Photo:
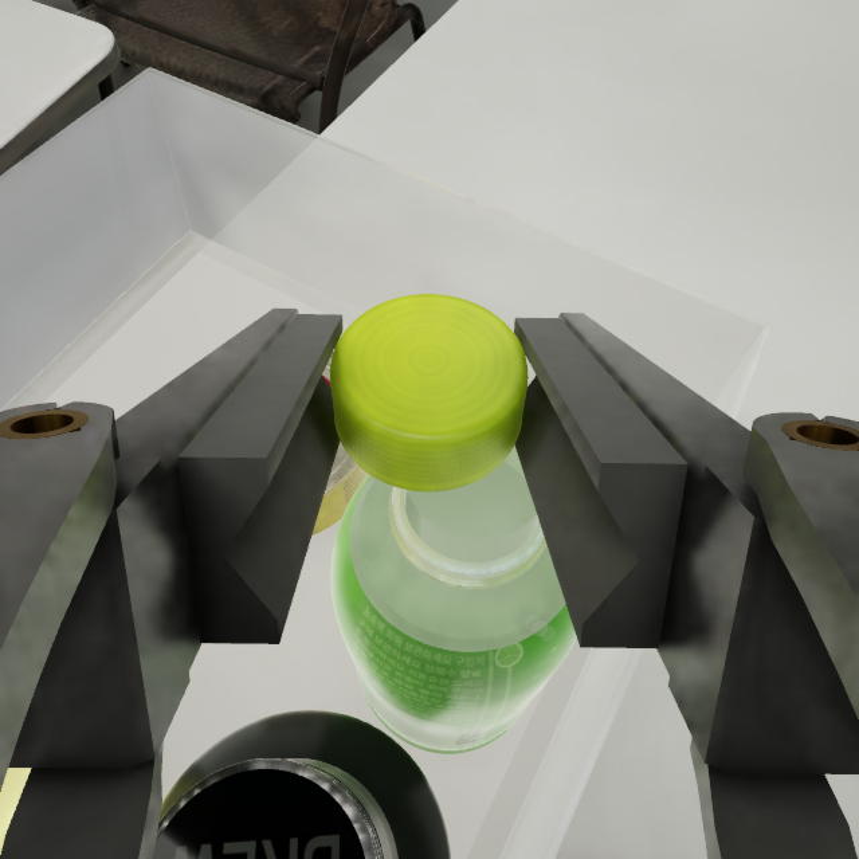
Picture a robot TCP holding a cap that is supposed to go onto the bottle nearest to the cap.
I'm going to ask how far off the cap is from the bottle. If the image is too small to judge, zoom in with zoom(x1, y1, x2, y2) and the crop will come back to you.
zoom(260, 290, 670, 700)
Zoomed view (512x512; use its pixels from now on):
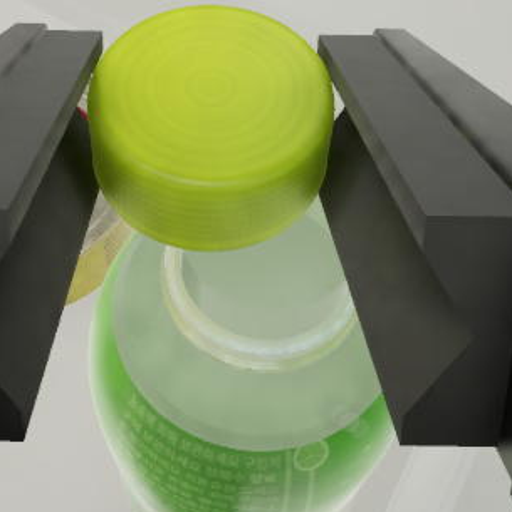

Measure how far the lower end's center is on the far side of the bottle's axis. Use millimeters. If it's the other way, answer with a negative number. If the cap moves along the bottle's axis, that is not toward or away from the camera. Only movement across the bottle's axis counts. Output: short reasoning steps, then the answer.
Lower end at (210,151), bottle at (271,224)
Gap along the axis ≈ 10.9 mm
Pushed straight on, it lands at (208,191)
Its miss has a component of 26.8 px to the far side
Scale that way ≈ 6.28 px/mm
Offset = 26.8 / 6.28 = 4.3 mm
Answer: 4.3

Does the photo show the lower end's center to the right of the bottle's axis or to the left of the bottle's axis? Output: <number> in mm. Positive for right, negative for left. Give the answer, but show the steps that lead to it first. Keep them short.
Lower end at (210,151), bottle at (271,224)
Gap along the axis ≈ 10.9 mm
Pushed straight on, it lands at (208,191)
Its miss has a component of 65.0 px left
Scale that way ≈ 7.13 px/mm
Offset = 65.0 / 7.13 = 9.1 mm
Answer: -9.1

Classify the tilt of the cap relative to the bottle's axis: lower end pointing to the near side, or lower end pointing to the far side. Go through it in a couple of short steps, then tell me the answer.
Lower end at (210,151)
10 mm back along its center line: (211,102)
If it were straight, that would be at (211,108)
The difference has a component of 6.0 px to the far side
At about 6.8 px/mm, that's 6.0 / 6.8 = 0.9 mm
Its top leans asin(0.9 / 10) = 5° that way, so its lower end points to the near side
Answer: near side

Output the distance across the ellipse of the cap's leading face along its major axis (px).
234

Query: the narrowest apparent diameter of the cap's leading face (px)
187

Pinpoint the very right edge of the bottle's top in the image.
(364,232)

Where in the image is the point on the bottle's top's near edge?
(264,311)

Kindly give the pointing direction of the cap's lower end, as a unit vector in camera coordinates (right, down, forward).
[-0.01, 0.57, 0.82]

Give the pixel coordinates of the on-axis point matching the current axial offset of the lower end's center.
(277,185)

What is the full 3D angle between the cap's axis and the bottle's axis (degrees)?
5
